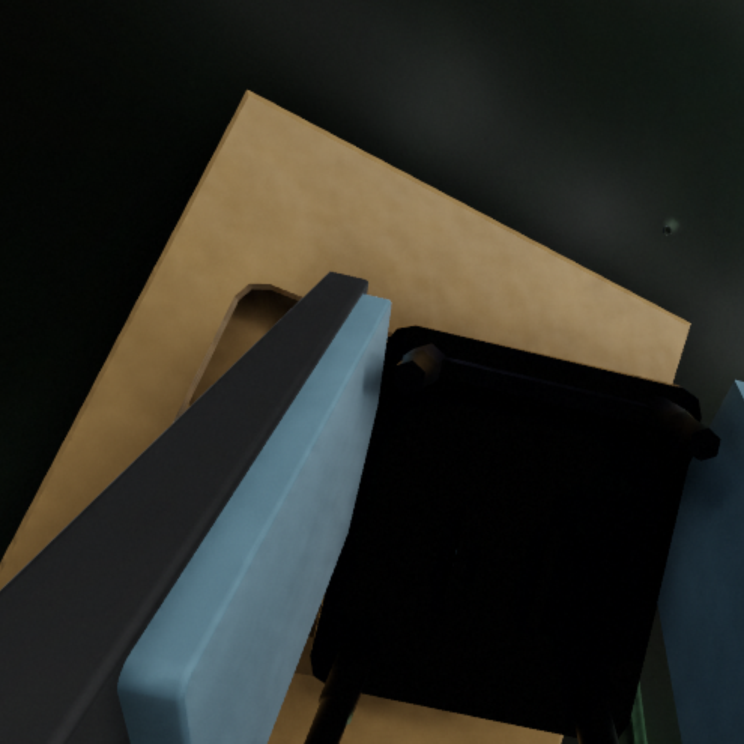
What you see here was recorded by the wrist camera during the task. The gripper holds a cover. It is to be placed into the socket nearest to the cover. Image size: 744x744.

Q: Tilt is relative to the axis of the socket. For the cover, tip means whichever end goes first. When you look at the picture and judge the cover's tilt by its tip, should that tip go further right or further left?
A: The tip should go further left.

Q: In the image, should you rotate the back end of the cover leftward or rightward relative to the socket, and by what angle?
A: Rightward, 21°

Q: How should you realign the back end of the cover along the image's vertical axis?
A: Tilt it up

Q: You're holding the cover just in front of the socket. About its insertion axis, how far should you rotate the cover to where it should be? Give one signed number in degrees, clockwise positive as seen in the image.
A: +9°

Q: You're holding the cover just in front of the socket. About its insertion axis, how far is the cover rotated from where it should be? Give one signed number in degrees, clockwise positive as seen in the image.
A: -9°

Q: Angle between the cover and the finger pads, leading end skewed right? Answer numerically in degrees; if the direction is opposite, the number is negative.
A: 1

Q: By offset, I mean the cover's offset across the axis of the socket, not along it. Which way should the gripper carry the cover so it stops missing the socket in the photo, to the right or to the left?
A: It should carry it to the left.

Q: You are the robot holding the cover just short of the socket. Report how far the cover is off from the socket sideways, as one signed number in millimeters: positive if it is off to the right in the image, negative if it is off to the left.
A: +19.6 mm

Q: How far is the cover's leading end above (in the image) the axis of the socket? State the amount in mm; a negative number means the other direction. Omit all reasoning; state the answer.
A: -2.3

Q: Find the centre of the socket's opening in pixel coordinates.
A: (328, 490)

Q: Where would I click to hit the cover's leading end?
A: (507, 526)

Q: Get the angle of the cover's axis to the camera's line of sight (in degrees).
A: 22

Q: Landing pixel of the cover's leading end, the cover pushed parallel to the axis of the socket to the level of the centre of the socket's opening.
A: (463, 490)
